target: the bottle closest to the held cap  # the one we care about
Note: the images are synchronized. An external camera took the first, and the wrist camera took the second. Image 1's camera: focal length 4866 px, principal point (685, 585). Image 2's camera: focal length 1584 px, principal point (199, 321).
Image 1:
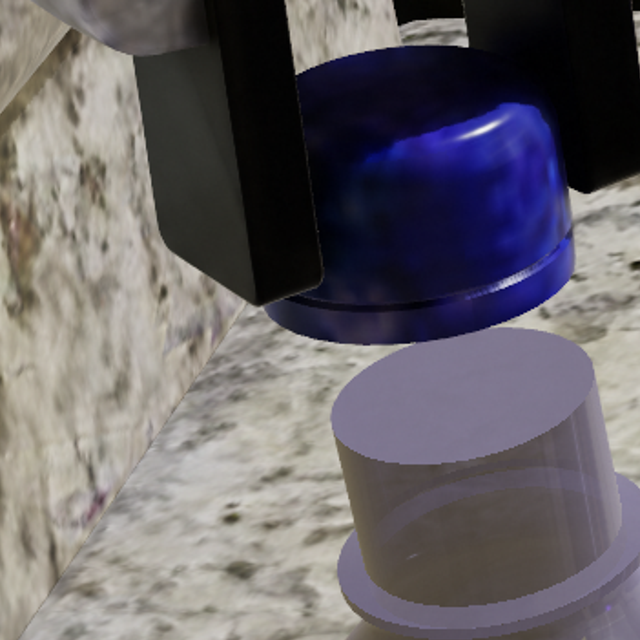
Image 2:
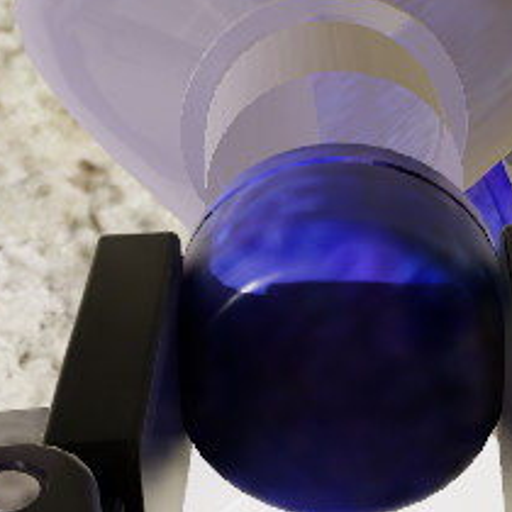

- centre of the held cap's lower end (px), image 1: (418, 277)
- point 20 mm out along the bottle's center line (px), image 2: (351, 285)
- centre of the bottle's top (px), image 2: (334, 194)

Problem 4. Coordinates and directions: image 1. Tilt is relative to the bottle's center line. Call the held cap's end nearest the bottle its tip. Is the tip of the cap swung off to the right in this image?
No.

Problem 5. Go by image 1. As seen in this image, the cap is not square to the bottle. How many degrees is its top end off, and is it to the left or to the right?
4 degrees, to the right
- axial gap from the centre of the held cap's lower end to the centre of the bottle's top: 10.8 mm

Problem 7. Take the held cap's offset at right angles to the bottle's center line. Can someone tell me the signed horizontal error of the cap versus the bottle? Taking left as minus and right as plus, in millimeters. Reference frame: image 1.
-1.6 mm
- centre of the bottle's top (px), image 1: (461, 393)

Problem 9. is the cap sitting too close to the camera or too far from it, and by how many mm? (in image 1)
too far from the camera, 4.8 mm

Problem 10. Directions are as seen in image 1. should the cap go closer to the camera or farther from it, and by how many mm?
closer to the camera, 4.8 mm
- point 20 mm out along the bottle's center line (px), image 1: (420, 211)

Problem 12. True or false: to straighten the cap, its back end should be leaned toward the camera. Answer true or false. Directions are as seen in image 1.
true

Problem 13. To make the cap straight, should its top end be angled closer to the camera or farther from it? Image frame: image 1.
It should be angled closer to the camera.
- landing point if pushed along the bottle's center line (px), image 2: (331, 239)
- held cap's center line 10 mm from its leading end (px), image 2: (338, 341)
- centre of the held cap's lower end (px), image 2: (339, 288)
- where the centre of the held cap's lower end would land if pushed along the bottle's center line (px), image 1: (440, 374)
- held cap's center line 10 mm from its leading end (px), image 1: (404, 182)
